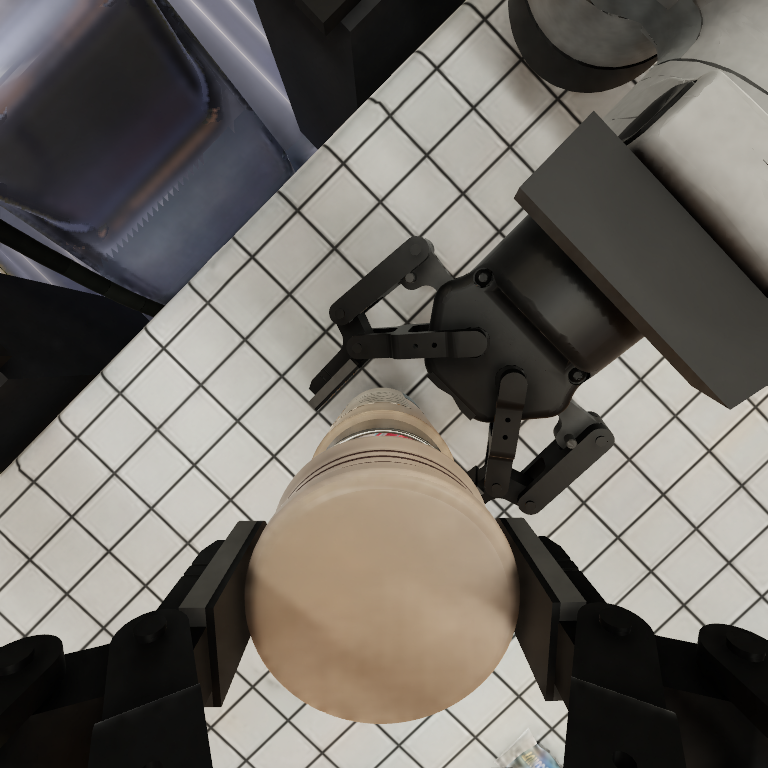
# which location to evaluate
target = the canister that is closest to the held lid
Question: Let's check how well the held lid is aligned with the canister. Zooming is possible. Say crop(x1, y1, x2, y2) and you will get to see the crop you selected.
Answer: crop(240, 330, 640, 730)
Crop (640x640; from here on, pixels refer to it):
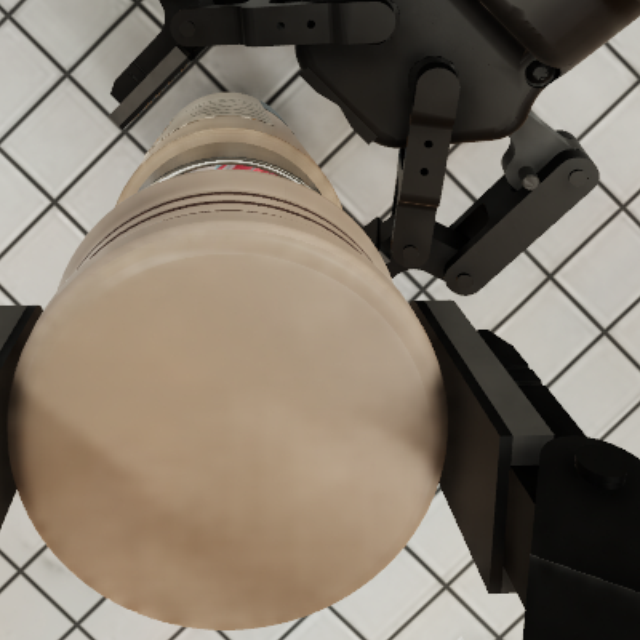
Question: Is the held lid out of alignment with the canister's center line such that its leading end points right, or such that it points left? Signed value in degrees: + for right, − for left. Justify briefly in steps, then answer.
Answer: Leading end at (226, 335)
30 mm back along its center line: (228, 443)
If it were straight, that would be at (226, 424)
The difference has a component of 2.1 px right
At about 6.98 px/mm, that's 2.1 / 6.98 = 0.3 mm
Its back end leans asin(0.3 / 30) = 1° that way, so its leading end points left
=> -1
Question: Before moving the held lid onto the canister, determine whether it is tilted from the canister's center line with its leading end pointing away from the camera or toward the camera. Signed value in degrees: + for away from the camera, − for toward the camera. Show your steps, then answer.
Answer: Leading end at (226, 335)
30 mm back along its center line: (228, 443)
If it were straight, that would be at (226, 424)
The difference has a component of 19.2 px away from the camera
At about 6.76 px/mm, that's 19.2 / 6.76 = 2.8 mm
Its back end leans asin(2.8 / 30) = 5° that way, so its leading end points toward the camera
=> -5
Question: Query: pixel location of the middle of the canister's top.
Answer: (228, 279)
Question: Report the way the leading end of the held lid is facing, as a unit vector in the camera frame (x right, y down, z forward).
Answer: [-0.02, -0.15, 0.99]
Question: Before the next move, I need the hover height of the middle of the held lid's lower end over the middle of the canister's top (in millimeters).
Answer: 28.9 mm
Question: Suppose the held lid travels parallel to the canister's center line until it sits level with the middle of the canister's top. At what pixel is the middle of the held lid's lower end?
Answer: (226, 282)
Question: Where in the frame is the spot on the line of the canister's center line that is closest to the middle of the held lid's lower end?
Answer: (229, 332)
